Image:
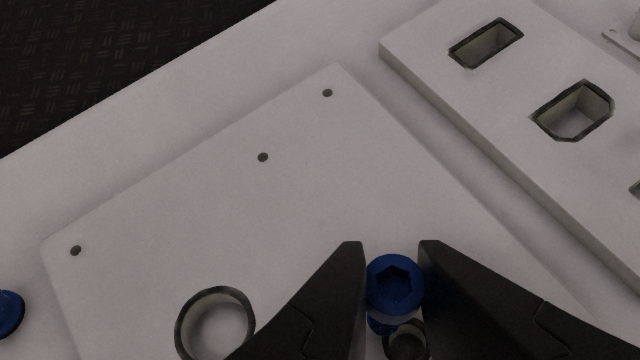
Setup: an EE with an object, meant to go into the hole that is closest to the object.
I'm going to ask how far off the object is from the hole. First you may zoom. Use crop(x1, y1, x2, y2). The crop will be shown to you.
crop(310, 230, 440, 360)
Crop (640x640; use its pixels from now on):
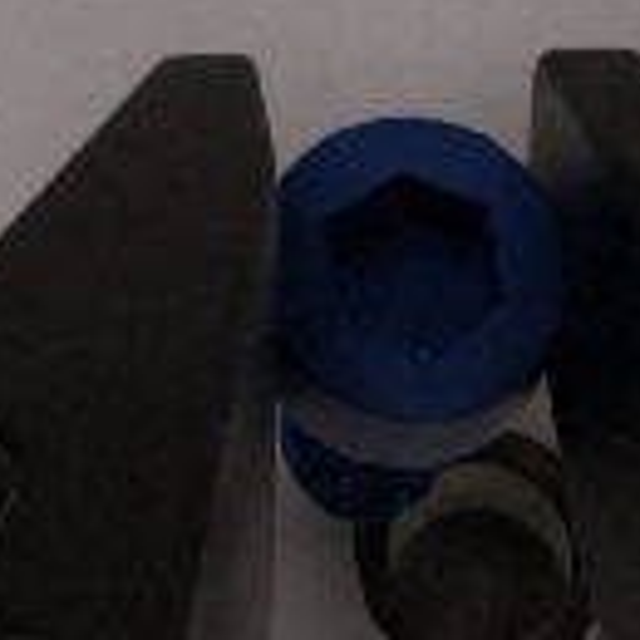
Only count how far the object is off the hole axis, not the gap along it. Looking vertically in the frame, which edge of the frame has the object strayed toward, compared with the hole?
The top edge
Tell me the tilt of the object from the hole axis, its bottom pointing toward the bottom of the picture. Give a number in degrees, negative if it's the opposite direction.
-1
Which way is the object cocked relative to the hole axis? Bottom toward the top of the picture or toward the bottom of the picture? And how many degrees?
up, 1 degree
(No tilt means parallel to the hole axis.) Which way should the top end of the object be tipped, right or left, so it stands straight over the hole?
It should be tipped left.
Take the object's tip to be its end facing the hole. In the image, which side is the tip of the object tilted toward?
Left
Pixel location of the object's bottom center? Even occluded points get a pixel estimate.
(361, 438)
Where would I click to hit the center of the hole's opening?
(479, 552)
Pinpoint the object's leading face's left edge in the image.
(277, 439)
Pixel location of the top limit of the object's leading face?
(356, 356)
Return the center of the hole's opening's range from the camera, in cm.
13.4 cm
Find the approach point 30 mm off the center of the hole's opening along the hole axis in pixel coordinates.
(480, 377)
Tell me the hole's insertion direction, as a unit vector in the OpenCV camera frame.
[0.14, 0.50, 0.86]
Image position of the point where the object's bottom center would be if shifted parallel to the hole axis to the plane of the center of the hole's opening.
(362, 450)
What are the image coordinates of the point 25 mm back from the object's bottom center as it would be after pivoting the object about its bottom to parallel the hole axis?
(338, 277)
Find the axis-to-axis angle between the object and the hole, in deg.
7 degrees
